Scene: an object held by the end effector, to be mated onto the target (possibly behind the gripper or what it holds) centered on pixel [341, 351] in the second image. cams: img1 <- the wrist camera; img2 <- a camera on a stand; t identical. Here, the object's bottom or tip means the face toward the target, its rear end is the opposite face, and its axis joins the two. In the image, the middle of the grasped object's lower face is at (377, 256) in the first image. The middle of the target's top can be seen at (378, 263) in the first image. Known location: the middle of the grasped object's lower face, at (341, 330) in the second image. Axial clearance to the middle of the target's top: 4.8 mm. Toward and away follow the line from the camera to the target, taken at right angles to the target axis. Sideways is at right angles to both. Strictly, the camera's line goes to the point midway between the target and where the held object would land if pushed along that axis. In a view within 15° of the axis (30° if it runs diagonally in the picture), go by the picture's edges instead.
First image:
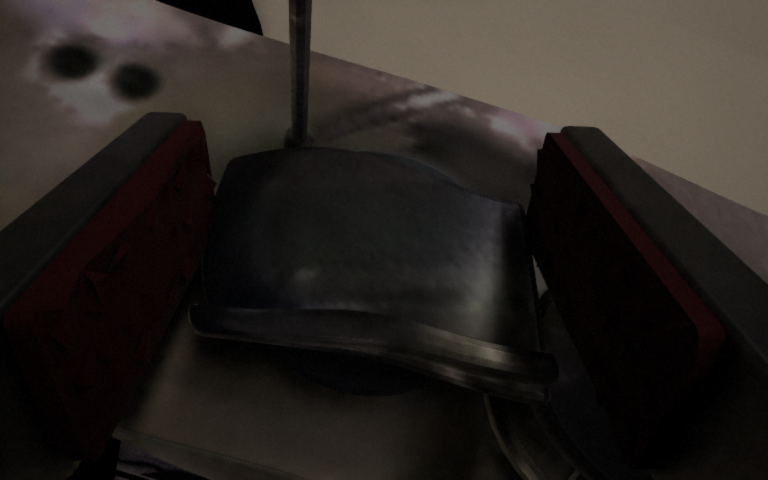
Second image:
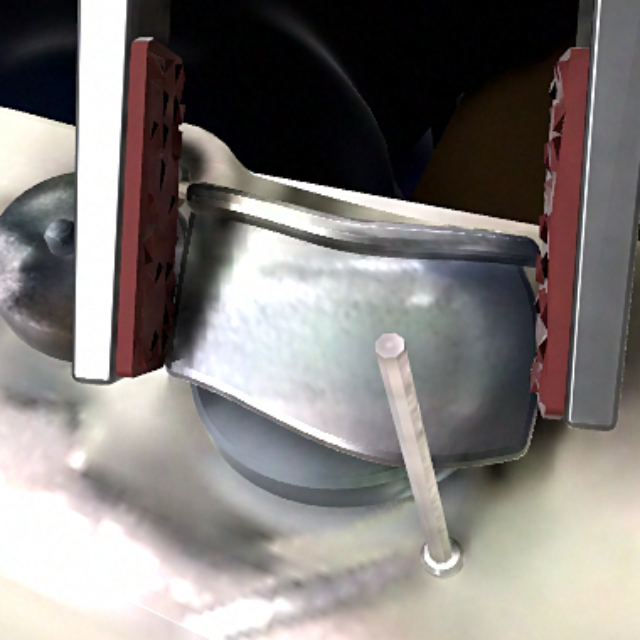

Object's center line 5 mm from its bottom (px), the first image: (378, 242)
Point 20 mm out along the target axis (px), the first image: (400, 223)
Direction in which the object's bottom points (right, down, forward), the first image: [-0.03, 0.43, 0.90]
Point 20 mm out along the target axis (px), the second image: (315, 257)
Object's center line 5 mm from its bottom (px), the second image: (339, 312)
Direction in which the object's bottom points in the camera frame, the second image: [0.17, 0.48, 0.86]
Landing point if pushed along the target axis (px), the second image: (346, 350)
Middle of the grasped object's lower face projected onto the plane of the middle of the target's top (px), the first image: (373, 264)

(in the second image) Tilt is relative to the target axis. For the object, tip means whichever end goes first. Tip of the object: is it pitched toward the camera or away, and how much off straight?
Away, 11°

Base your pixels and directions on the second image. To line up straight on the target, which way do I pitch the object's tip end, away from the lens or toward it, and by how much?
Toward the lens, 11°

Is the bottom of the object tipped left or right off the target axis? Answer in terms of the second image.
Left

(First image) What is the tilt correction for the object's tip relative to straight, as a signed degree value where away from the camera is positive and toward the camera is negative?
+5°

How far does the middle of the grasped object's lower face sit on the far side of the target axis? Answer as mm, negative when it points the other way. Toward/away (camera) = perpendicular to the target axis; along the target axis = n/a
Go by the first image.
0
